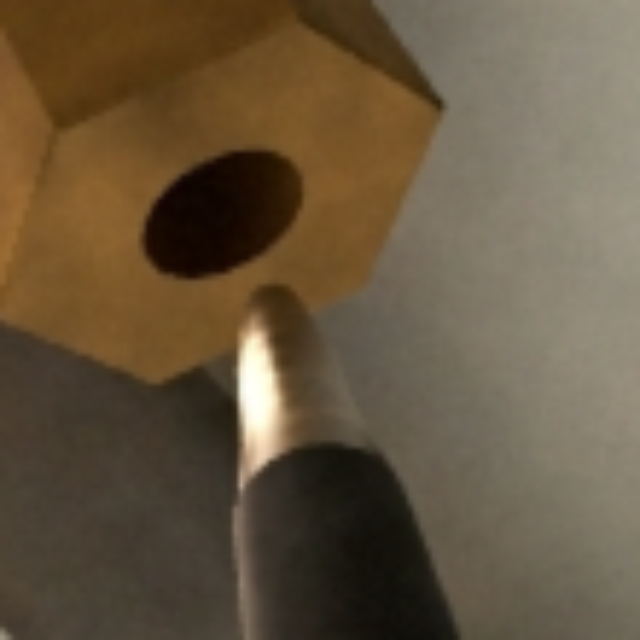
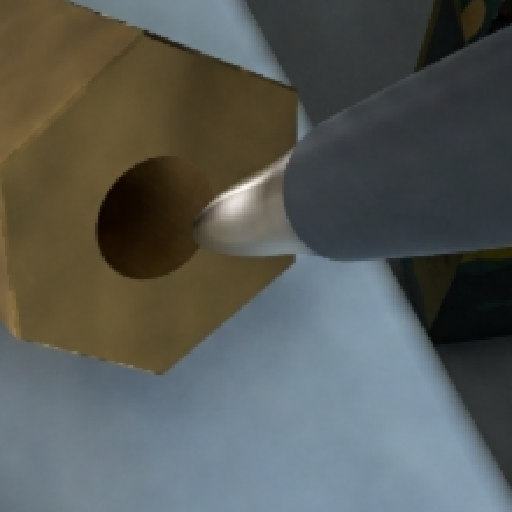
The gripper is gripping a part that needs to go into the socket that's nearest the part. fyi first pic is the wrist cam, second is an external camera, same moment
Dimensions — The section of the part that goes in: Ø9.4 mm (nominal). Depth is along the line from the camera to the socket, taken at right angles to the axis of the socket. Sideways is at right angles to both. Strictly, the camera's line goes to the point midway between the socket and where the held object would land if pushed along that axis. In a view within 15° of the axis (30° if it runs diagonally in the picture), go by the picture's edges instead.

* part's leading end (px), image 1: [272, 304]
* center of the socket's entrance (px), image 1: [223, 215]
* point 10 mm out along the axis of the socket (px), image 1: [281, 316]
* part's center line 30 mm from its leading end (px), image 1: [336, 584]
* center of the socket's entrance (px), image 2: [155, 219]
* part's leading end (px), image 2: [209, 230]
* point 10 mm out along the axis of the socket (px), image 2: [202, 252]
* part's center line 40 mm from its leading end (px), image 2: [505, 142]
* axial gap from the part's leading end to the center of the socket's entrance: 10.3 mm
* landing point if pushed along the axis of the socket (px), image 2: [160, 198]
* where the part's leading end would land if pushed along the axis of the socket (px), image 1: [211, 200]
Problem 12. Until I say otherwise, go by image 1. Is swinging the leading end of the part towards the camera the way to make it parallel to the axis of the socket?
yes
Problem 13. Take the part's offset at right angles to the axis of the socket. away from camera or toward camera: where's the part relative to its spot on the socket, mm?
toward camera, 2.1 mm
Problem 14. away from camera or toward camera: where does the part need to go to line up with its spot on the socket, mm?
away from camera, 2.1 mm
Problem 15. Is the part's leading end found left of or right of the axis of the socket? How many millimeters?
left, 0.2 mm
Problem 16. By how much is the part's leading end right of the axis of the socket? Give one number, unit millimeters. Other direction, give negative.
-0.2
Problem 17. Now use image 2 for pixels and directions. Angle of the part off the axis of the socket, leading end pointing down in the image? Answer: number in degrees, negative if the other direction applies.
+18
